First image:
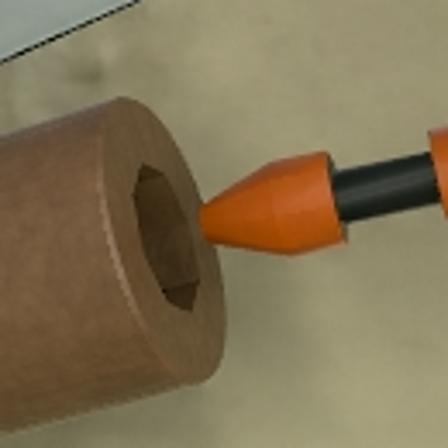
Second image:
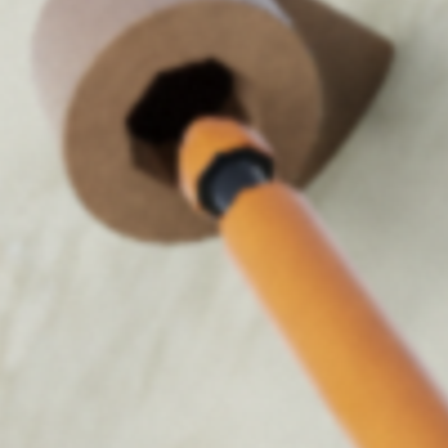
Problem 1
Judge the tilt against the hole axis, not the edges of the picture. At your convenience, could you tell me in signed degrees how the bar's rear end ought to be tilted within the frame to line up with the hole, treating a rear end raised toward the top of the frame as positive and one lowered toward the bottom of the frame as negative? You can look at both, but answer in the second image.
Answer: +9°
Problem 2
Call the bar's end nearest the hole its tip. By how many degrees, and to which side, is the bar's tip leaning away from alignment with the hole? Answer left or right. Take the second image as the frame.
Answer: 3 degrees, left
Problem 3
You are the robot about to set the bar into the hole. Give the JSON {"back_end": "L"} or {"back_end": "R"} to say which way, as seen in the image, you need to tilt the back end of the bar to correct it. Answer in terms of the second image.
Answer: {"back_end": "L"}
